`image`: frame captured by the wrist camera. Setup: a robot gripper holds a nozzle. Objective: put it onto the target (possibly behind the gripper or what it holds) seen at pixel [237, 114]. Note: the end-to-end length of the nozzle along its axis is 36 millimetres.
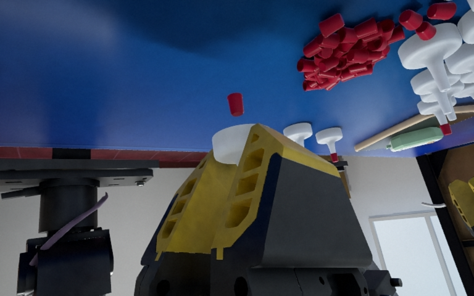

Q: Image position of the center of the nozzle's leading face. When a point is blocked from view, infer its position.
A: (242, 135)

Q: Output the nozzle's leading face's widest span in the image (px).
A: 60

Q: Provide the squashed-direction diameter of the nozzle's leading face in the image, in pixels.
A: 21

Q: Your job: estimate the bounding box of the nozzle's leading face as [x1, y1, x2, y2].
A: [212, 123, 271, 145]

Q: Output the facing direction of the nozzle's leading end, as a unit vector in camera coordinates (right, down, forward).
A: [-0.13, -0.95, 0.30]

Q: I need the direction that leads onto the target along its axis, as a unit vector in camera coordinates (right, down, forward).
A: [-0.15, -0.95, 0.27]

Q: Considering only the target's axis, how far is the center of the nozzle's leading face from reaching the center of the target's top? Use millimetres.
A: 10.7 mm

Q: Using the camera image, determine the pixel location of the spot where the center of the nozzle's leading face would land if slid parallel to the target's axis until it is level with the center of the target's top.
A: (239, 117)

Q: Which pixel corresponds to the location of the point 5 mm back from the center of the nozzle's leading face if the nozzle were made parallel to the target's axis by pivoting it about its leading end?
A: (243, 144)

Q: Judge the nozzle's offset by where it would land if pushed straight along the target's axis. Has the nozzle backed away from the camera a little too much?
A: Yes

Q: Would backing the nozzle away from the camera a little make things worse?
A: Yes
